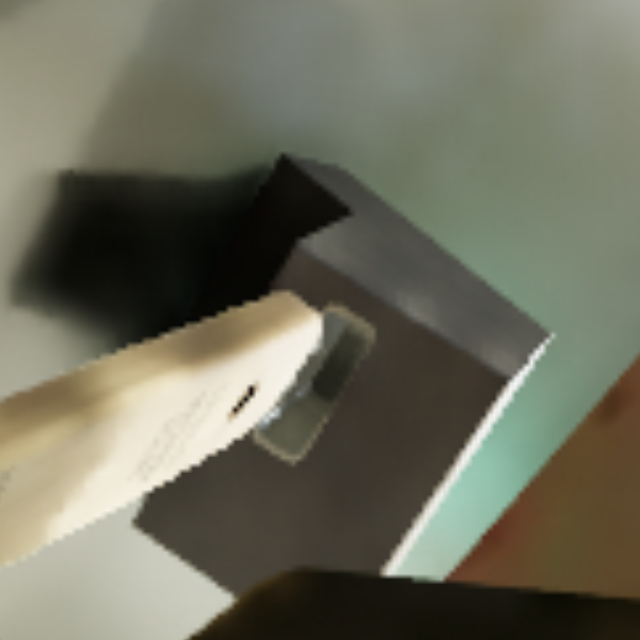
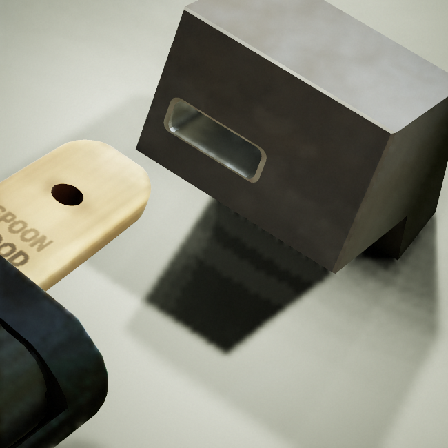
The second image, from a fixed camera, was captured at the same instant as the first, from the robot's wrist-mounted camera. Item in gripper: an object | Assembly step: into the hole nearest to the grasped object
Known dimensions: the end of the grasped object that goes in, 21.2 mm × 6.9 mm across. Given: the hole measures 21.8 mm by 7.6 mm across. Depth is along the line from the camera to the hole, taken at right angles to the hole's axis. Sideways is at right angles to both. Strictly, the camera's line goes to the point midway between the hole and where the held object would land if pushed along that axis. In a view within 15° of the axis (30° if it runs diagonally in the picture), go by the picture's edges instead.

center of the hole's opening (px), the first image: [313, 385]
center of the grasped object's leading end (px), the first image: [279, 354]
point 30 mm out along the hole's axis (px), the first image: [252, 433]
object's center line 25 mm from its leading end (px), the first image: [208, 390]
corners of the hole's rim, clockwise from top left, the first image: [328, 307], [374, 336], [297, 460], [253, 431]
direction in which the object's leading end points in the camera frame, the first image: [0.47, -0.16, 0.87]
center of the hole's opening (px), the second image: [214, 139]
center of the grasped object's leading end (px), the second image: [123, 166]
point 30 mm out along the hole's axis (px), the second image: [132, 187]
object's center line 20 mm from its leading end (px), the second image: [63, 206]
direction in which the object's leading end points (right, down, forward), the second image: [0.41, -0.38, 0.83]
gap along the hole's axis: 20.4 mm
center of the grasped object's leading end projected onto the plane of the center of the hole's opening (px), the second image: [179, 134]
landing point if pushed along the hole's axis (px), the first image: [319, 327]
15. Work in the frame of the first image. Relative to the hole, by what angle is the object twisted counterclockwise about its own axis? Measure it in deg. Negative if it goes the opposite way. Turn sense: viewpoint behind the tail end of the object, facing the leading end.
-3.3
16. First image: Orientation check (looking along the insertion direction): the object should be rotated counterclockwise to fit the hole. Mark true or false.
True
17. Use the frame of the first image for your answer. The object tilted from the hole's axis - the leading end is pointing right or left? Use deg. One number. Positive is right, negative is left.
3.9
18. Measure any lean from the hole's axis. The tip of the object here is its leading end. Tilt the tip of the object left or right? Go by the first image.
Left
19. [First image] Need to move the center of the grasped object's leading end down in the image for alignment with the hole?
yes
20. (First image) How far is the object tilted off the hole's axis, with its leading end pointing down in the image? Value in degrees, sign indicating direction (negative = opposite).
0.6
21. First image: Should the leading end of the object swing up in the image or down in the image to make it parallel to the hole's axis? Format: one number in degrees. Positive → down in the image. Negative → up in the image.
-0.6
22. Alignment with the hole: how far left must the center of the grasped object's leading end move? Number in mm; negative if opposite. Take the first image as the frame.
0.6
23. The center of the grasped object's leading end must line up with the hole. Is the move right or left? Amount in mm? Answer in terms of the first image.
0.6 mm left
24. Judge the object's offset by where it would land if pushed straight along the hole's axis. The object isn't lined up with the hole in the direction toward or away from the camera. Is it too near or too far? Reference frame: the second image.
Too far
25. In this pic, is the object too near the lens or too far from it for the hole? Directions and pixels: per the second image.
Too far
